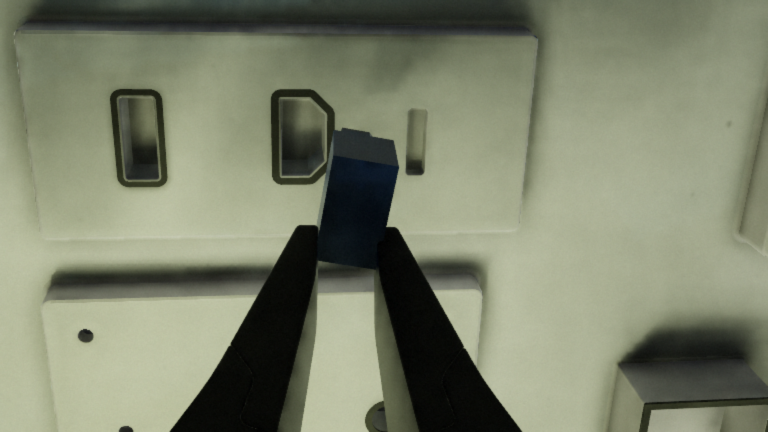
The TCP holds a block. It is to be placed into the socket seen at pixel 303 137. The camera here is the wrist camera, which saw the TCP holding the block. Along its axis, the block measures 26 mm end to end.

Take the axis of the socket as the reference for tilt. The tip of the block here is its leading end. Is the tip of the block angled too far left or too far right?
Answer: Too far right
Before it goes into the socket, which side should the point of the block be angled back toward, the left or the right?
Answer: It should be angled back toward the left.
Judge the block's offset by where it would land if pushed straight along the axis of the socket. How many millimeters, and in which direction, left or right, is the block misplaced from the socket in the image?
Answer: 10 mm, right
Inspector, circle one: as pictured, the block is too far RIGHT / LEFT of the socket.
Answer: Right
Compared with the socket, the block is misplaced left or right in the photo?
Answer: Right
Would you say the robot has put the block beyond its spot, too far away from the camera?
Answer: Yes
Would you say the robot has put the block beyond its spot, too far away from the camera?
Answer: Yes
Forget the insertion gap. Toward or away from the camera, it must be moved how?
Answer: Toward the camera
